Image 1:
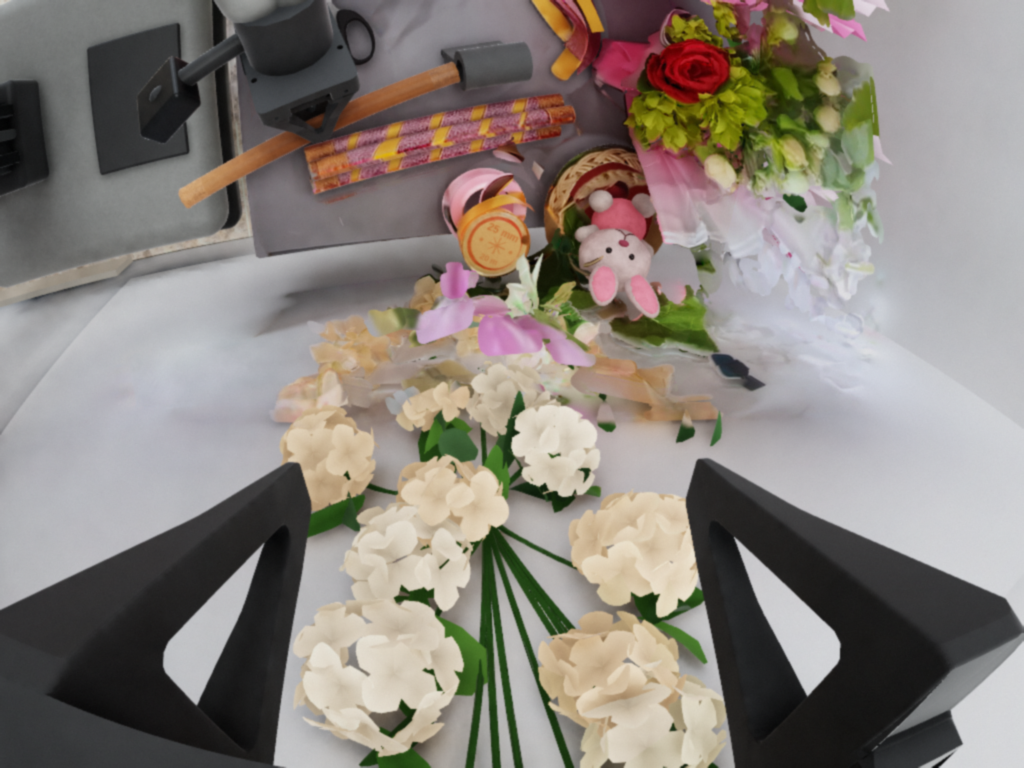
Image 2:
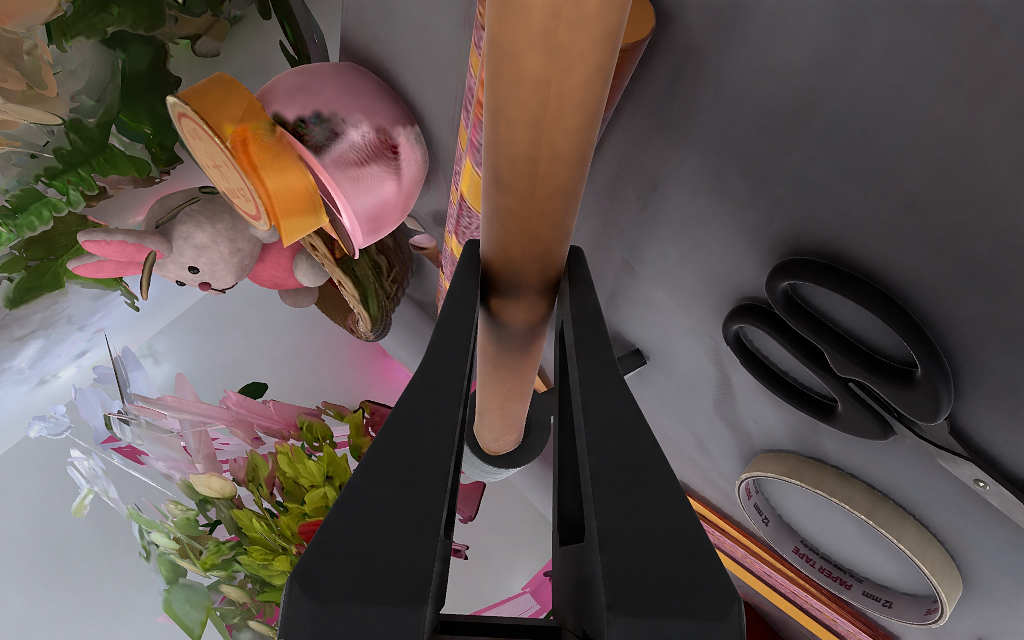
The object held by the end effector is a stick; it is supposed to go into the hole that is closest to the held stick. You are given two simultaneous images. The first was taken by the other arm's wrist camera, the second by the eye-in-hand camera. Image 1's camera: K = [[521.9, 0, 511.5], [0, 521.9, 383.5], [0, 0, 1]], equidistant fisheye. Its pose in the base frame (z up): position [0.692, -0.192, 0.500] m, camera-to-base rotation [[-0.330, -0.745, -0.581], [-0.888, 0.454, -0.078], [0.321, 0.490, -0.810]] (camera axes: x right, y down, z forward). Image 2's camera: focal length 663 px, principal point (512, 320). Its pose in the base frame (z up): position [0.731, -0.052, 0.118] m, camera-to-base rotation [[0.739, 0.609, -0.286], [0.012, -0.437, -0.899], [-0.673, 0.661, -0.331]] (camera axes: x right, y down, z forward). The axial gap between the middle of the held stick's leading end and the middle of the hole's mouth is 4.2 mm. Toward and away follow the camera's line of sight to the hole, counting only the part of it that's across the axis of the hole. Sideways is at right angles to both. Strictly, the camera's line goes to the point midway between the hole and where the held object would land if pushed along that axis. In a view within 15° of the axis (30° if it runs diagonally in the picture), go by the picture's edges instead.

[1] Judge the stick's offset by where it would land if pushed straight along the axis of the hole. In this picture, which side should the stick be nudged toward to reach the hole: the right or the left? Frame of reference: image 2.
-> It should be nudged toward the right.
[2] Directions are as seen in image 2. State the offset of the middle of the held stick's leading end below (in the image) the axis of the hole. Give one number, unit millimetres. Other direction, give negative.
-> 3.9
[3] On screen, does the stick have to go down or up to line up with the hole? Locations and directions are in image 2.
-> Up
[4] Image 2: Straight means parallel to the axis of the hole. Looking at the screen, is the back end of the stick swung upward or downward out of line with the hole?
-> upward
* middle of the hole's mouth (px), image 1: (460, 70)
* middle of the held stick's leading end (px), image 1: (456, 71)
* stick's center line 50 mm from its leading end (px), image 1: (398, 92)
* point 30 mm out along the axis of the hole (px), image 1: (424, 77)
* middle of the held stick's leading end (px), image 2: (498, 430)
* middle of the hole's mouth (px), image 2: (506, 422)
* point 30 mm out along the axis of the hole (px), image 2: (519, 408)
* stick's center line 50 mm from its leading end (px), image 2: (504, 384)
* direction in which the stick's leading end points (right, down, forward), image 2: [-0.06, 0.43, 0.90]
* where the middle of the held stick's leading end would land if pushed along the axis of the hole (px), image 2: (497, 432)
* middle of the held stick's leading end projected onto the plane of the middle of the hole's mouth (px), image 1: (461, 70)
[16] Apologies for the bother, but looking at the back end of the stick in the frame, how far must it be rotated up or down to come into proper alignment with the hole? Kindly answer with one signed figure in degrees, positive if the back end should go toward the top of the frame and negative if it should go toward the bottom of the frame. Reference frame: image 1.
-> +9.2°
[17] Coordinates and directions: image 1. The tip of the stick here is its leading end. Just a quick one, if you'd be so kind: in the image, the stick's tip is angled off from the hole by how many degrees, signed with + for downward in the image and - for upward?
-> -9.2°
